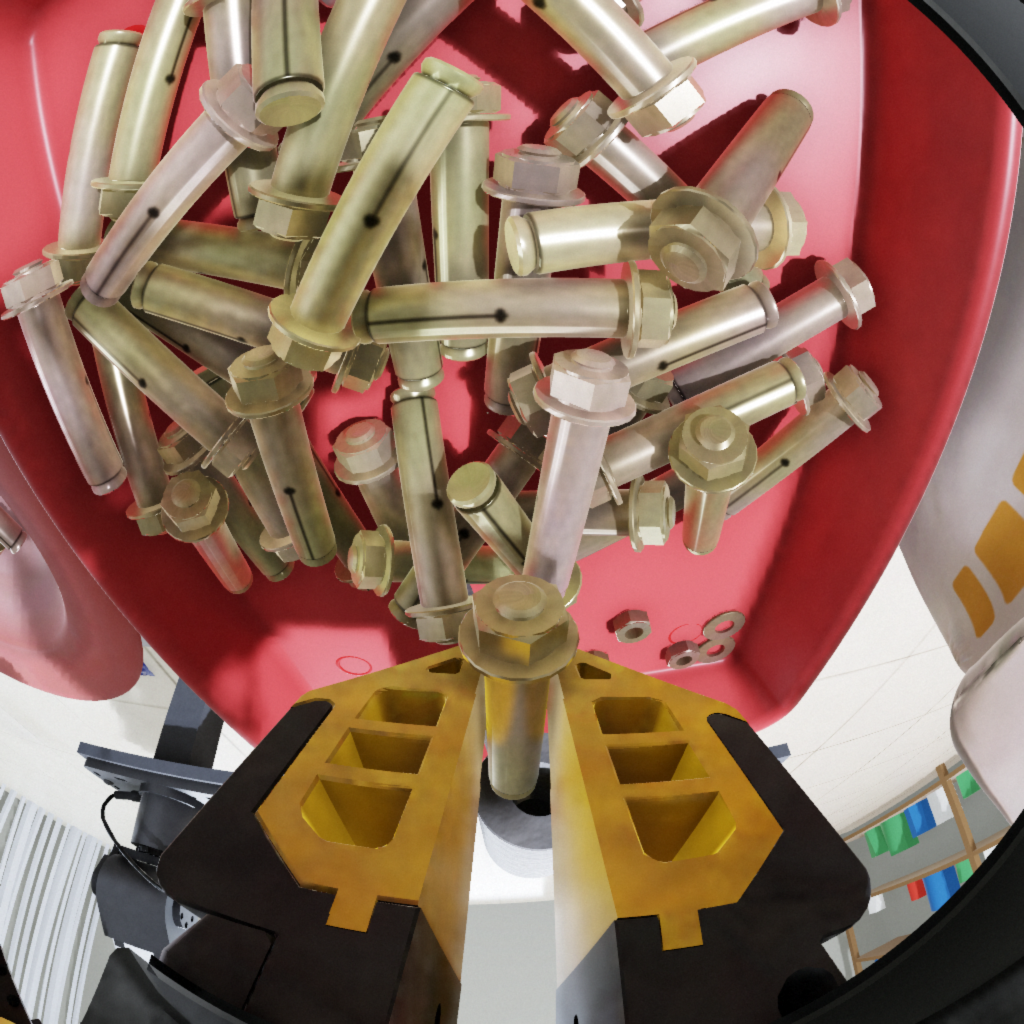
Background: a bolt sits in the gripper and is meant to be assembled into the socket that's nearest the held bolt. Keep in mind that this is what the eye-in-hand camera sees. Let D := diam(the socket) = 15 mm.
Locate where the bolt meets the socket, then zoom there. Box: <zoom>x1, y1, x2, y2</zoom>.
<zoom>420, 680, 600, 860</zoom>
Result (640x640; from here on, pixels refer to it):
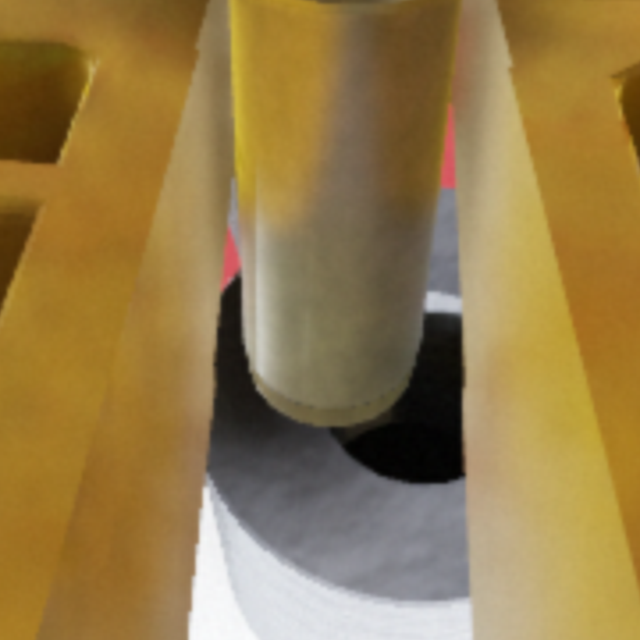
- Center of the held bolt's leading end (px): (331,358)
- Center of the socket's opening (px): (425,386)
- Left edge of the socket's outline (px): (318,378)
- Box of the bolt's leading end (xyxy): [248, 289, 414, 430]
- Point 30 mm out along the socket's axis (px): (450,230)
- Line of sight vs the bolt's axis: 26°
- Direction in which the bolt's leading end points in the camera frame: [-0.01, 0.84, 0.55]
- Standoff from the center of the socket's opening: 10.9 mm
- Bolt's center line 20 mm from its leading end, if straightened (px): (332,247)
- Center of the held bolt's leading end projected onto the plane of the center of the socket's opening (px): (330,405)
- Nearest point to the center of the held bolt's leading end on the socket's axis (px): (433,338)
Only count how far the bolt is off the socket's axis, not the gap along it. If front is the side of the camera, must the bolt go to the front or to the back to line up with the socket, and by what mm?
To the back, 2.0 mm.
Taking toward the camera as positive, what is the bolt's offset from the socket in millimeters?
2.0 mm
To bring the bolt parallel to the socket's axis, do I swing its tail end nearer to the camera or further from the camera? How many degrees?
8° nearer
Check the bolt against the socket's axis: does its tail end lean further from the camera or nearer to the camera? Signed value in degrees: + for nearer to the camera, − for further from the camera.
-8
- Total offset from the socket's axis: 6.9 mm
